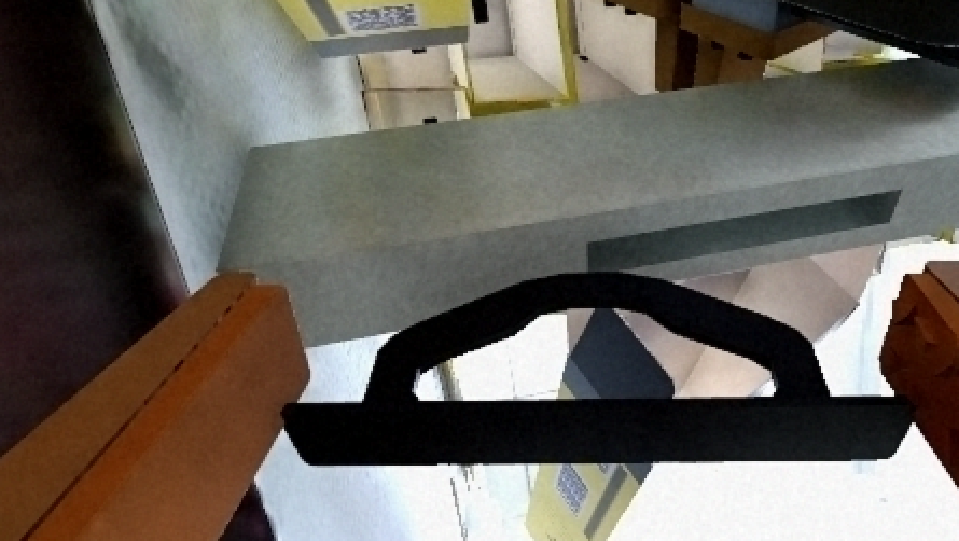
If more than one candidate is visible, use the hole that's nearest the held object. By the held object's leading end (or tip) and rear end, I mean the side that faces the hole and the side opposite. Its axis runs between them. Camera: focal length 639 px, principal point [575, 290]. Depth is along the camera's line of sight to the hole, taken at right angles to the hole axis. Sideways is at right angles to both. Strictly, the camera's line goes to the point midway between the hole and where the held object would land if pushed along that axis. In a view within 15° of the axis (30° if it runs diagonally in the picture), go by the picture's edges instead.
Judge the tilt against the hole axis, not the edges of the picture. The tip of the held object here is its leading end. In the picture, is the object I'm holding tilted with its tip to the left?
No
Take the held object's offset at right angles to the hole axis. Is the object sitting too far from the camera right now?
No
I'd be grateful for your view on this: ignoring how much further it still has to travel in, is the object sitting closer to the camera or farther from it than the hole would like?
closer
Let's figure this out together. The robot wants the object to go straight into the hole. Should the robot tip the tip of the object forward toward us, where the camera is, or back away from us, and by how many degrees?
Forward toward us, 7 degrees.
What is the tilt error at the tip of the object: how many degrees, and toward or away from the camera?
7° away from the camera
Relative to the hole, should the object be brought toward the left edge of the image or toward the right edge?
It should be brought toward the right edge.
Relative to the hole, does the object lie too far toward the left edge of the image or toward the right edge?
It lies too far toward the left edge.
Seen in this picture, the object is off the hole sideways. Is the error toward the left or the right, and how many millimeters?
Toward the left, 22.8 mm
